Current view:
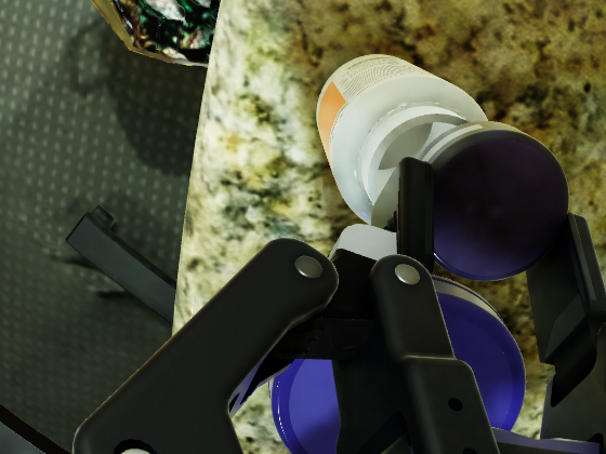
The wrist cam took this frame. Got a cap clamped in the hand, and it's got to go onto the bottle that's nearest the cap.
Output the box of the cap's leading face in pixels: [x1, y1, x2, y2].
[405, 120, 550, 262]
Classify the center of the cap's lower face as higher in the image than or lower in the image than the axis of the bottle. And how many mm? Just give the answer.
lower, 3.4 mm
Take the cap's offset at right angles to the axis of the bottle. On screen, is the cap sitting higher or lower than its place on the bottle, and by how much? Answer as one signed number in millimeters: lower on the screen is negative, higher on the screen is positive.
-3.4 mm
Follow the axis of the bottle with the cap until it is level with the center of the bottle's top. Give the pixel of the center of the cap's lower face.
(473, 187)
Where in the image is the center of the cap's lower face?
(479, 193)
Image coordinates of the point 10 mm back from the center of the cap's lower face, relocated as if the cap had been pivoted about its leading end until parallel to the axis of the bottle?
(491, 204)
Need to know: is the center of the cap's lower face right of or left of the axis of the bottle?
right
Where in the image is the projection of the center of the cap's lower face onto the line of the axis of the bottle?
(439, 184)
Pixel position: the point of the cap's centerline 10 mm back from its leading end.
(490, 204)
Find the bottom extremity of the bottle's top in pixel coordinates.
(435, 241)
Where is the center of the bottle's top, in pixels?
(434, 178)
